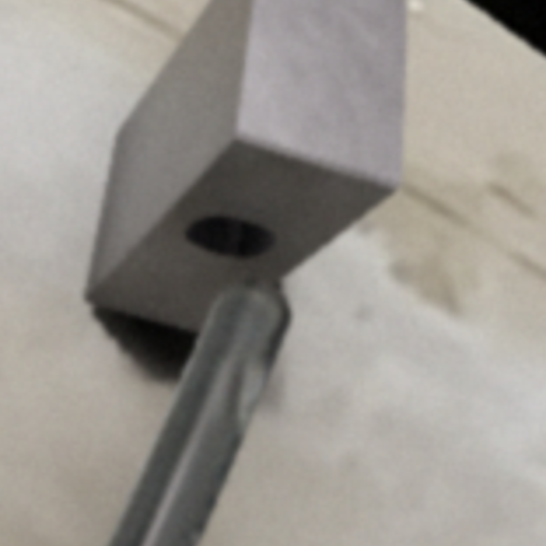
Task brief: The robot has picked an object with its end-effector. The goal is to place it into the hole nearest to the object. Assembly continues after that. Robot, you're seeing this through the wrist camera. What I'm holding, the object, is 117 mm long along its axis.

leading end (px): (261, 291)
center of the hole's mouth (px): (230, 237)
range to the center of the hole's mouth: 12.7 cm
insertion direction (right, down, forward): [0.14, -0.80, 0.59]
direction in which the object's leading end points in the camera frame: [0.38, -0.73, 0.57]
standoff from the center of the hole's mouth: 4.4 mm
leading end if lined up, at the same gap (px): (225, 271)
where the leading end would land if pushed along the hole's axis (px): (265, 258)
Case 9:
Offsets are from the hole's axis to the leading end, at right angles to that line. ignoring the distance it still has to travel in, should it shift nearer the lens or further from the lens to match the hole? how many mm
nearer the lens, 4.6 mm
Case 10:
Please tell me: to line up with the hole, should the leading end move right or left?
left
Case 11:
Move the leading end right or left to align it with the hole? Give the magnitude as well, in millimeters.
4.4 mm left
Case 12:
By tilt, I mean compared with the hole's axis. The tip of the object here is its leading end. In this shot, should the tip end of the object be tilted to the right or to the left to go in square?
It should be tilted to the left.
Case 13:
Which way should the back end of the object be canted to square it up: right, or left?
It should be canted right.
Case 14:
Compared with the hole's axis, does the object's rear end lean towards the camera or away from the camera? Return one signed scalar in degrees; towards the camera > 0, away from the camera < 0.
1
